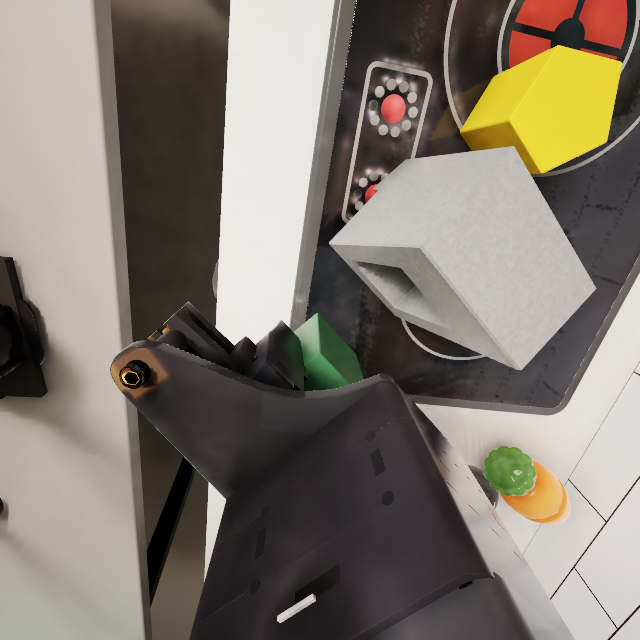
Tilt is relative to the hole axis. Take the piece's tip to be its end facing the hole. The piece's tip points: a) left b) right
b

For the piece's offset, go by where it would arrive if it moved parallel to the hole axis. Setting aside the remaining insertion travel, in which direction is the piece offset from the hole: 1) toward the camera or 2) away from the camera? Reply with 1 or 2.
1

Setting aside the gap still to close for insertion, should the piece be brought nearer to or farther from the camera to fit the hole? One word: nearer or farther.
farther

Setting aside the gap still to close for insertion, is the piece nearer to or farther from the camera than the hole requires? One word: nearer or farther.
nearer

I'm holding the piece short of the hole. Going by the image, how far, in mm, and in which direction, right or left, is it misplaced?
1 mm, right

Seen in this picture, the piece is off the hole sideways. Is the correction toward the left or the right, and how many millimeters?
Toward the left, 1 mm

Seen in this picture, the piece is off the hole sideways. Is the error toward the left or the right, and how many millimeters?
Toward the right, 1 mm

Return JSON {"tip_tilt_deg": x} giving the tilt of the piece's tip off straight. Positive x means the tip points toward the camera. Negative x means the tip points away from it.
{"tip_tilt_deg": 12}
